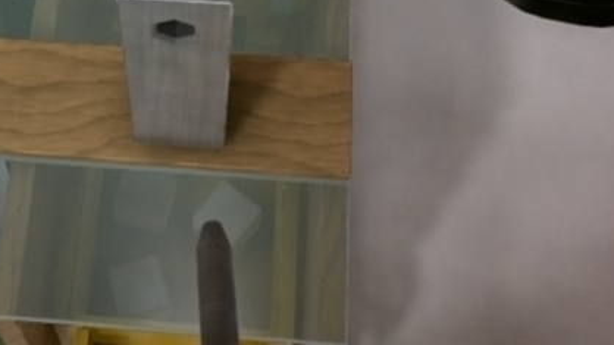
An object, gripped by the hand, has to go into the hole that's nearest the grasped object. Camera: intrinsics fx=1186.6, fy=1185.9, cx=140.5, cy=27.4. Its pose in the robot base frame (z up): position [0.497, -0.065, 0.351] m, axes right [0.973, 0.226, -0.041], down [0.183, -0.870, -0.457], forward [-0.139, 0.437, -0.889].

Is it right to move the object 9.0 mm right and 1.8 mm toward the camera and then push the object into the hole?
No. That move goes the wrong way. Swing the object's back end 6° left and 18° away from the camera, pivoting on its leading end. Move the object 9.0 mm left and 1.8 mm toward the camera. Then guide it straight in.
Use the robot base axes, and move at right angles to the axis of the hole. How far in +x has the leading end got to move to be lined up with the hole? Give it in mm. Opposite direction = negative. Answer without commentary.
-8.9
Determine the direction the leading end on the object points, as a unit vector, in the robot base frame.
[-0.24, 0.92, -0.31]
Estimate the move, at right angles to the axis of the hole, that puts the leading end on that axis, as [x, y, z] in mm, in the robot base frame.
[-8.9, -1.2, 2.1]
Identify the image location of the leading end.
(212, 224)
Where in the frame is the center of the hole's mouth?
(175, 31)
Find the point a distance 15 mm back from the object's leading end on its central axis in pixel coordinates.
(217, 302)
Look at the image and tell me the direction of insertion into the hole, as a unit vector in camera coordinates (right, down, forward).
[0.09, -0.89, 0.45]
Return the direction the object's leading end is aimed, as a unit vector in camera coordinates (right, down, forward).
[-0.01, -0.70, 0.71]
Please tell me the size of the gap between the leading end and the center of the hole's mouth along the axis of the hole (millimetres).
34.8
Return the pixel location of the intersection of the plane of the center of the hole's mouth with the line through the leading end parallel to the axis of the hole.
(224, 40)
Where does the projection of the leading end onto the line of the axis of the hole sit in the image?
(158, 216)
